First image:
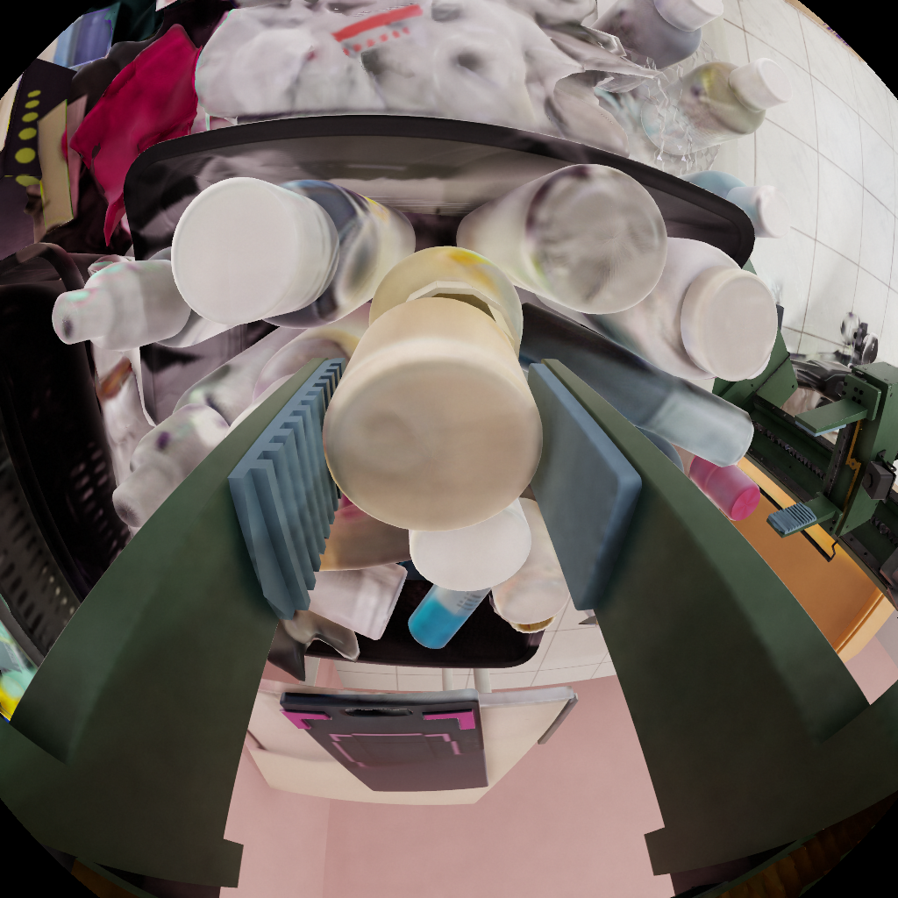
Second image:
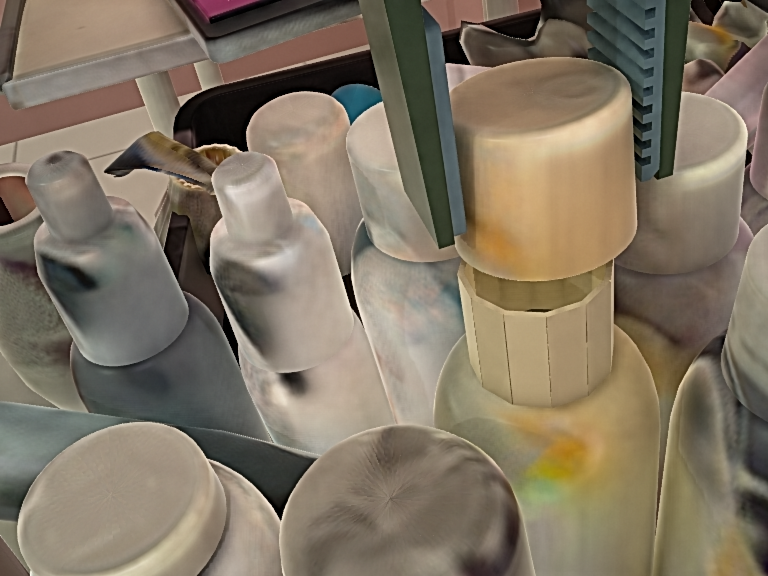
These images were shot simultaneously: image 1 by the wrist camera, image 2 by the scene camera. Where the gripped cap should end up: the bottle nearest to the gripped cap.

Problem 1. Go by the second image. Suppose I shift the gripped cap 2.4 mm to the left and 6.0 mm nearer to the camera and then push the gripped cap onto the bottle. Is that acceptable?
No. Tilt the gripped cap's tail end 2° to the right and 7° nearer to the camera, pivoting on its leading end. Then make that move, and guide it straight on.
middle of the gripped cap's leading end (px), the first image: [434, 377]
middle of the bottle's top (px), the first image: [452, 354]
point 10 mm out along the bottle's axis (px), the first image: [455, 365]
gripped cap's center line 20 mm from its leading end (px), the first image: [435, 420]
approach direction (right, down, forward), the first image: [-0.04, -0.46, 0.88]
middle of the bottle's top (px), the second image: [534, 263]
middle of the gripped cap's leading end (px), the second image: [543, 230]
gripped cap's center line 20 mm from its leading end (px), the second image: [535, 149]
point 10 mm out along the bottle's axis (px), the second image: [532, 227]
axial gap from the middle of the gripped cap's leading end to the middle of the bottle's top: 4.3 mm
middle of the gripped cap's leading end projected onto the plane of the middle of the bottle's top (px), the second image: [544, 245]
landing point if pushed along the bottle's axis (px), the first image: [434, 372]
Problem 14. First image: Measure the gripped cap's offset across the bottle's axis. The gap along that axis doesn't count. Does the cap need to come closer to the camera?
Yes.
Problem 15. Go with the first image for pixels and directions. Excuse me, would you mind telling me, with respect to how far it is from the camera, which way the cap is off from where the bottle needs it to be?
Too far from the camera
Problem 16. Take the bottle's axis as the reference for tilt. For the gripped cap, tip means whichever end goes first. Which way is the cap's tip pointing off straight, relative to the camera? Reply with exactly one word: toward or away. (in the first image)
toward
